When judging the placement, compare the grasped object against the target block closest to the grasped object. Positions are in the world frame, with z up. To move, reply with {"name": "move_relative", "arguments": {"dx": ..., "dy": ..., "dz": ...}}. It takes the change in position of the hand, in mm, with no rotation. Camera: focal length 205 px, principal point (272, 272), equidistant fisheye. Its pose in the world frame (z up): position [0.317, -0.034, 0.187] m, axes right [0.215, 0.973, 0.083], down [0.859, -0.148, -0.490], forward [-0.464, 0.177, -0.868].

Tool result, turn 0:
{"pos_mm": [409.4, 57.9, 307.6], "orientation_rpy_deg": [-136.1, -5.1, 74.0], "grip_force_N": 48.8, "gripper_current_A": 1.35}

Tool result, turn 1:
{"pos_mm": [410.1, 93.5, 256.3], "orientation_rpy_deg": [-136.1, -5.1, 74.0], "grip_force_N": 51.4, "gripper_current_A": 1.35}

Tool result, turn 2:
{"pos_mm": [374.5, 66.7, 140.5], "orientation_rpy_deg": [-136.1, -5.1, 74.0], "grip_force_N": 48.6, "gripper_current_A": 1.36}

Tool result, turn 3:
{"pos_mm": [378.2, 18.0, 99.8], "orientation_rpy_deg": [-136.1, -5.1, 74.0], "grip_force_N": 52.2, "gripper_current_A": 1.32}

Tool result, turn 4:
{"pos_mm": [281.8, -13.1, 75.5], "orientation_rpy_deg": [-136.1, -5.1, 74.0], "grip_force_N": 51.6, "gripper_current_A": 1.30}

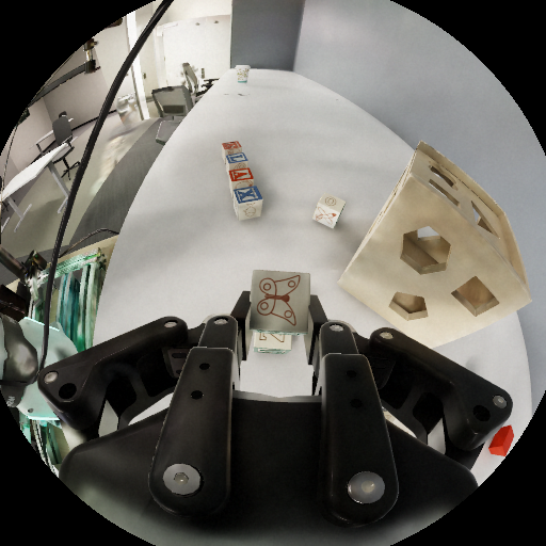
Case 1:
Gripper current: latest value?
1.30 A
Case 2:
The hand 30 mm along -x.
{"name": "move_relative", "arguments": {"dx": -30.0, "dy": 0.0, "dz": 0.0}}
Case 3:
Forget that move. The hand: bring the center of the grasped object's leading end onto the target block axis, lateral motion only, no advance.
{"name": "move_relative", "arguments": {"dx": 3.8, "dy": -1.3, "dz": 0.0}}
